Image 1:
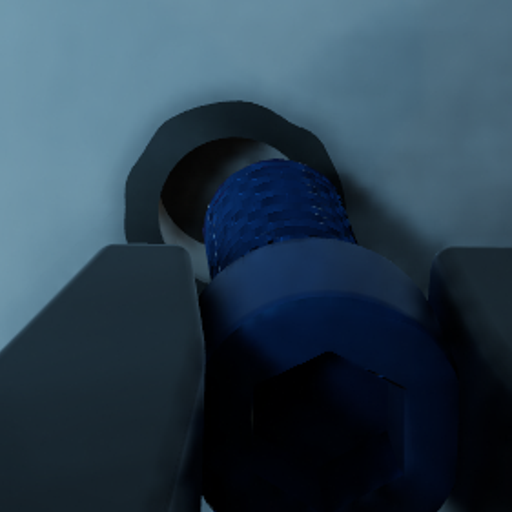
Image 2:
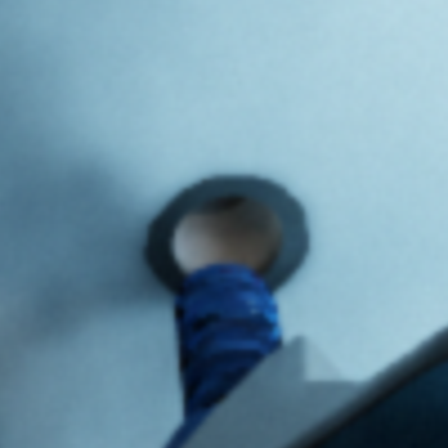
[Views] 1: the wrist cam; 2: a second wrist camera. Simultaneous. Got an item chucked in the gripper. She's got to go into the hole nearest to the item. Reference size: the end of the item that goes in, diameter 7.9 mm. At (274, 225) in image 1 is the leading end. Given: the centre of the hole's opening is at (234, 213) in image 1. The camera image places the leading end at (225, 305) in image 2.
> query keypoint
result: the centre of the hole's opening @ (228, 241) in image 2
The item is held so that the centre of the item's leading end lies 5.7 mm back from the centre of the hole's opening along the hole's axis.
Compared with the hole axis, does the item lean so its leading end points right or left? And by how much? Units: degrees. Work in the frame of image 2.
Right, 4°
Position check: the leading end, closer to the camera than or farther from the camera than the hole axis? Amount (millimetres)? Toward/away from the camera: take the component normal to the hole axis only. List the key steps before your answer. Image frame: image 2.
Image 2: leading end at (225, 305), hole at (228, 241)
Image 1: leading end at (274, 225), hole at (234, 213)
Let g be the gap along the axis, d the offset away from image 2's camera, and s the offset to the right in image 2
s ≈ -1.5 mm
In image 2 it looks 4.6 mm out along the axis: 0.6 g + 0.8 d = 4.6
In image 1 it looks 1.0 mm out along the axis: 0.22 g - 0.78 d - 0.59 s = 1.0
Solving: g = 5.7 mm, d = 1.5 mm
Answer: Farther, 1.5 mm
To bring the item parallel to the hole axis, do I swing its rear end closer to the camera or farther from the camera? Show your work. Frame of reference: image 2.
Leading end at (225, 305)
10 mm back along its center line: (234, 383)
If it were straight, that would be at (246, 388)
The difference has a component of 7.6 px closer to the camera
At about 10.69 px/mm, that's 7.6 / 10.69 = 0.7 mm
Its rear end leans asin(0.7 / 10) = 4° that way, so its leading end points farther from the camera
Answer: Farther
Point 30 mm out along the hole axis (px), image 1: (257, 360)
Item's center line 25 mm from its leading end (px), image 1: (320, 406)
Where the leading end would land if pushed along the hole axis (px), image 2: (213, 260)
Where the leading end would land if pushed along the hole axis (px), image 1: (269, 203)
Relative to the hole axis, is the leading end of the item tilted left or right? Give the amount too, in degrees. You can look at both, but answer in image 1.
Left, 2°
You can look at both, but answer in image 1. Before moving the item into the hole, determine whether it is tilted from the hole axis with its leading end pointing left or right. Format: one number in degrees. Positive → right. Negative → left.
-2
